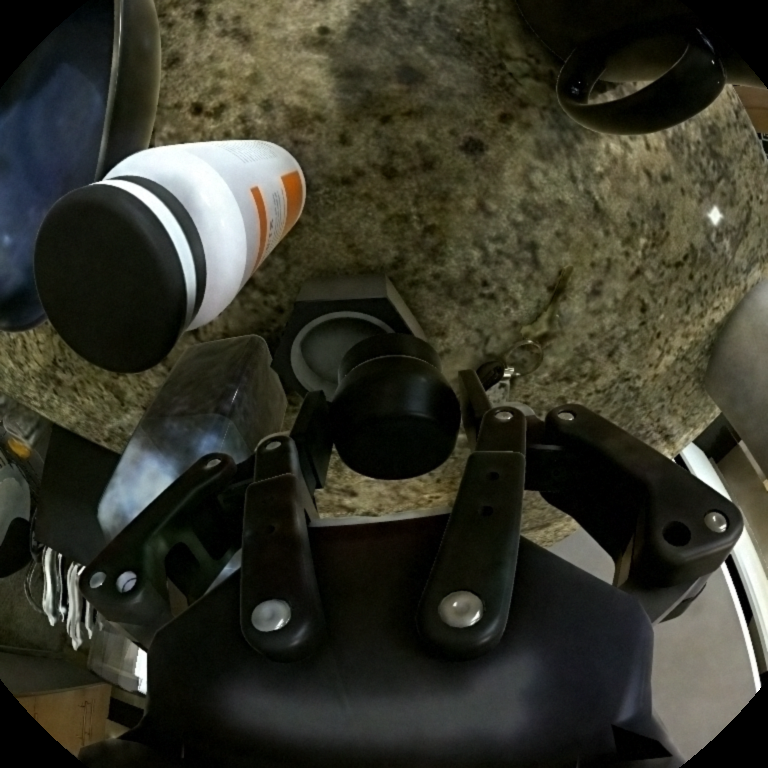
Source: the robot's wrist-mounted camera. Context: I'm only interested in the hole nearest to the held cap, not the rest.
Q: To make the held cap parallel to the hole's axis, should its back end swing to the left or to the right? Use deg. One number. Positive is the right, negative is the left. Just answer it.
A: -1
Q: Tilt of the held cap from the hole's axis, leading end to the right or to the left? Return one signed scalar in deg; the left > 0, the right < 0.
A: 1
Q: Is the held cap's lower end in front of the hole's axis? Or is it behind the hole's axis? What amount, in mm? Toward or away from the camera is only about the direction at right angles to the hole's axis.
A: behind, 1 mm
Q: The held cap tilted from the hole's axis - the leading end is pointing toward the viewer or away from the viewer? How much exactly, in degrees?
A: toward, 4 degrees
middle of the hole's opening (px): (347, 362)
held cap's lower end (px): (390, 375)
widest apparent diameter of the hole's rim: 104 px
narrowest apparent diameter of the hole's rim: 83 px
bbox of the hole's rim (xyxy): [296, 317, 400, 400]
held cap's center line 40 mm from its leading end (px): (397, 448)
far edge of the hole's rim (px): (349, 401)
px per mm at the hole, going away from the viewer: 1.7
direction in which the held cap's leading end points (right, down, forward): [-0.05, -0.69, 0.72]
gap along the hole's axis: 8 mm
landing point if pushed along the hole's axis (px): (389, 364)
